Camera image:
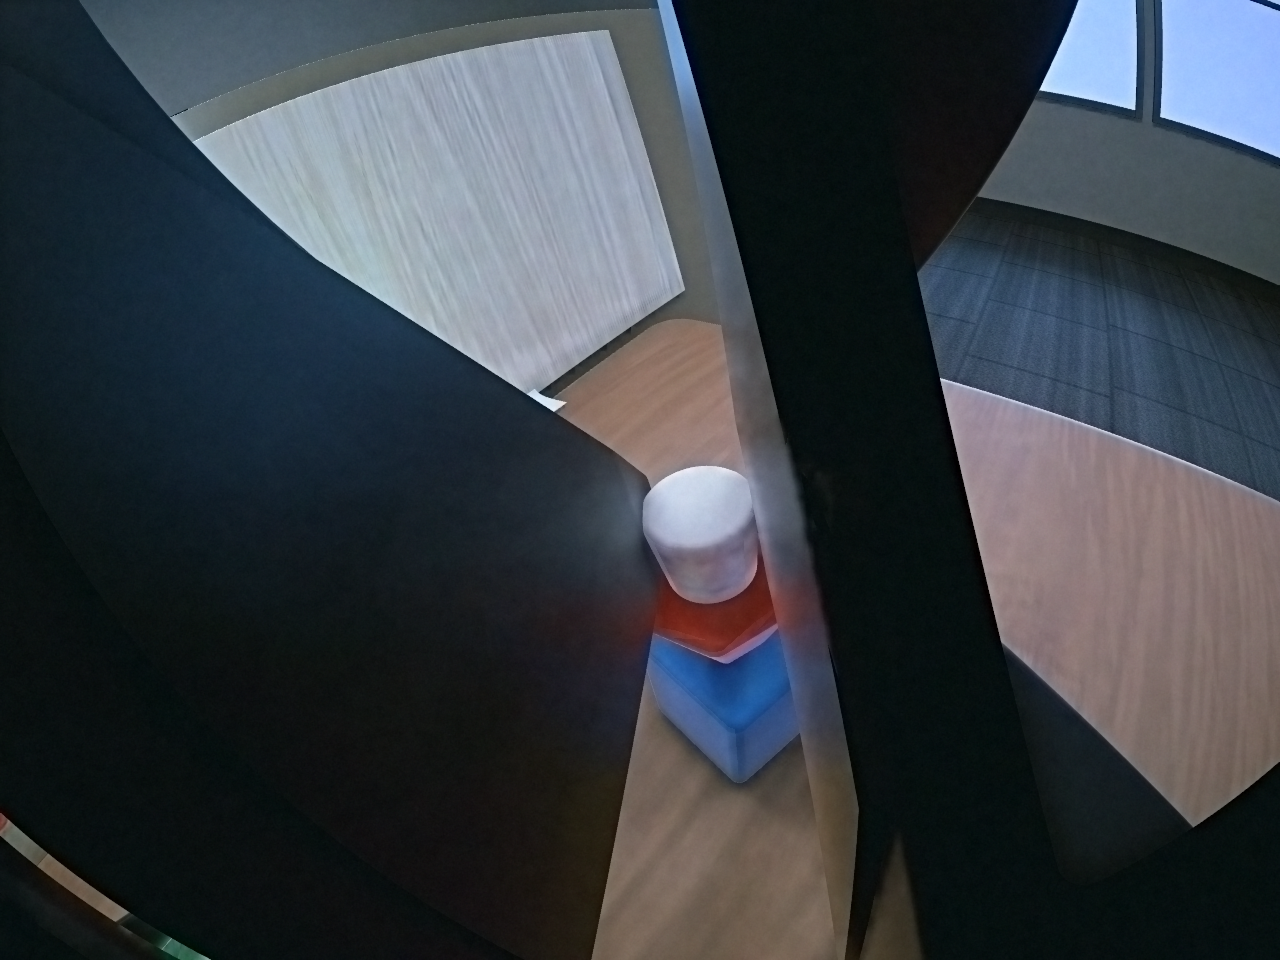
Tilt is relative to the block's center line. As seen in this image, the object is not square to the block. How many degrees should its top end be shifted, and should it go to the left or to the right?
4 degrees, to the right
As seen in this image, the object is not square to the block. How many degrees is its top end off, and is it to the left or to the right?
4 degrees, to the left
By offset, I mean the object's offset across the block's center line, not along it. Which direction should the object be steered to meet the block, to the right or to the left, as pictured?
It should be steered to the right.
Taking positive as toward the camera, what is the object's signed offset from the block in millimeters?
+1.4 mm
